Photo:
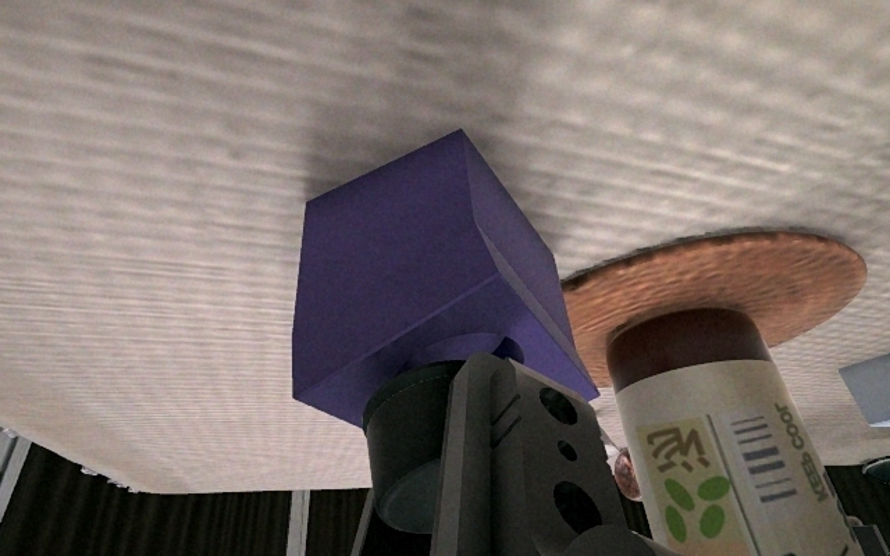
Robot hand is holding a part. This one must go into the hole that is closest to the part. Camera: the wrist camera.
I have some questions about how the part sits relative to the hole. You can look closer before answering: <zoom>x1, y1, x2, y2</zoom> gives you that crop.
<zoom>200, 150, 550, 500</zoom>
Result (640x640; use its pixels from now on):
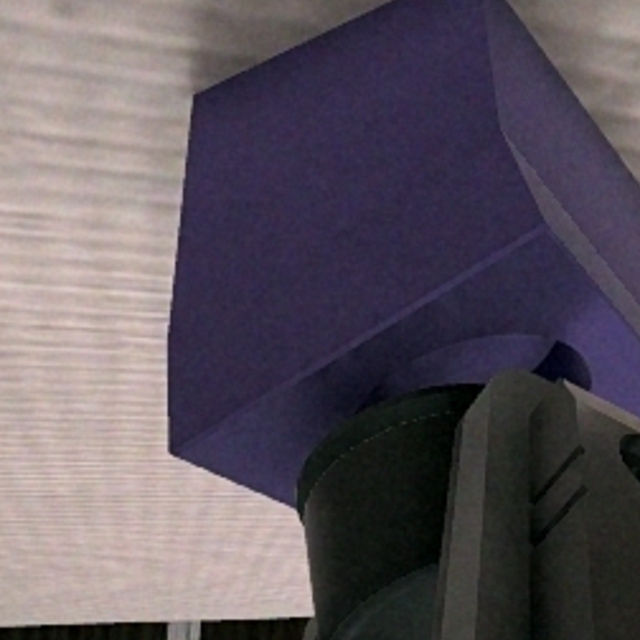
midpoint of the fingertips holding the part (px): [480, 584]
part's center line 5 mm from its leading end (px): [441, 514]
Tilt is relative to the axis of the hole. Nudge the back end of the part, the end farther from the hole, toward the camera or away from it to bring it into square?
Away from it
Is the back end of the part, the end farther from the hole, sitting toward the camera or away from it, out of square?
Toward the camera
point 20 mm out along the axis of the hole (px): [523, 573]
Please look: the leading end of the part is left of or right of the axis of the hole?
left
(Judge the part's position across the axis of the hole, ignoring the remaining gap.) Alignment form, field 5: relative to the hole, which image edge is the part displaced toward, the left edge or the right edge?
Left edge
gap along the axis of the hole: 8.4 mm
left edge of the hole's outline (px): [352, 451]
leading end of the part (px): [430, 475]
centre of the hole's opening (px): [473, 415]
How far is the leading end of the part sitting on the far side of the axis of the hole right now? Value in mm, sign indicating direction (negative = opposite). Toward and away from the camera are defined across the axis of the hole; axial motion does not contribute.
-4.5
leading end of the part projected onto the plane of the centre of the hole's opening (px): [414, 412]
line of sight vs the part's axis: 56 degrees
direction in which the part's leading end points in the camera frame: [-0.24, -0.62, 0.75]
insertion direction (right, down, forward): [-0.24, -0.69, 0.68]
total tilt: 6 degrees
